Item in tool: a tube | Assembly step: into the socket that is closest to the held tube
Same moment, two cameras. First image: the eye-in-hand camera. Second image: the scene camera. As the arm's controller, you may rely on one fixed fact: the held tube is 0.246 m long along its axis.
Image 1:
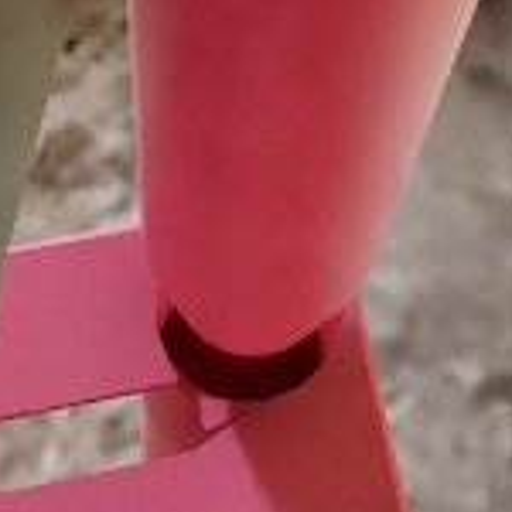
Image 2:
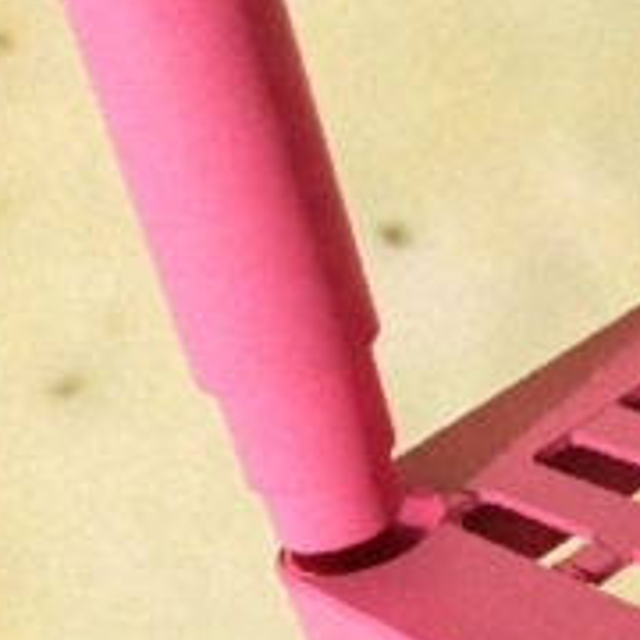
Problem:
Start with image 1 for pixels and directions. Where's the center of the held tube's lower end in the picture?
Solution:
[253, 278]

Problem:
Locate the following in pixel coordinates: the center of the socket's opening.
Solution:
[248, 310]

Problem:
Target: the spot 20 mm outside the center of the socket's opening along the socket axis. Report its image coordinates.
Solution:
[257, 258]

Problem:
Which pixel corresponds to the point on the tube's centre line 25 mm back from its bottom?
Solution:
[262, 219]

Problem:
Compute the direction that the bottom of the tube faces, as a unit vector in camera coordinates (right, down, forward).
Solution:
[-0.12, 0.39, 0.91]

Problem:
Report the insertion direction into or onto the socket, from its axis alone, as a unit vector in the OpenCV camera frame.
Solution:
[-0.14, 0.43, 0.89]

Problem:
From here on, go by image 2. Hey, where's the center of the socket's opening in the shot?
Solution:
[366, 530]

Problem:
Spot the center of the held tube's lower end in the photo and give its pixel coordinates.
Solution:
[338, 515]

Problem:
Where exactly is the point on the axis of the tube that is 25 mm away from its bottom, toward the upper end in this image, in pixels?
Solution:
[284, 347]

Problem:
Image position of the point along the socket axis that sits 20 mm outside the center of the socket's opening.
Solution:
[317, 401]

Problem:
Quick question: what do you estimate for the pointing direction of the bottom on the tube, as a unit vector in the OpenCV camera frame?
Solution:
[0.23, 0.85, 0.47]

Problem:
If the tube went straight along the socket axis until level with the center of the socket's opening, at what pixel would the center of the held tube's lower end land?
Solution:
[347, 538]

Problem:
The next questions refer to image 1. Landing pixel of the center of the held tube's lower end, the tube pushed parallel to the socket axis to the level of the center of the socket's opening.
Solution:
[251, 288]

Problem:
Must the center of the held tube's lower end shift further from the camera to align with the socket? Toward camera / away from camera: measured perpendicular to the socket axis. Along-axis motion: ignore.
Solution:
No

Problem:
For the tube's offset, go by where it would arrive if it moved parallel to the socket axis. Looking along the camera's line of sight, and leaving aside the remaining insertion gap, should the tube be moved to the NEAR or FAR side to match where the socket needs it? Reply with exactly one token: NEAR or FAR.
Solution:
NEAR

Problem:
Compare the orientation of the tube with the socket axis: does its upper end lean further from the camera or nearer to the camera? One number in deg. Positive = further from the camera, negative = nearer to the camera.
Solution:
-3

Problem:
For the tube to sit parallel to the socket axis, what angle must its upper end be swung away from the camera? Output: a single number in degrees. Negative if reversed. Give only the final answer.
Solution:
3

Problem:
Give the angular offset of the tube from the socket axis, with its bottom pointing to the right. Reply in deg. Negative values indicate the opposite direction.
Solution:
0

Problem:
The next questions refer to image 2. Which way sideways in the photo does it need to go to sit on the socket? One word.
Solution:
right

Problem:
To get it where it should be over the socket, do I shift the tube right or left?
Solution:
right
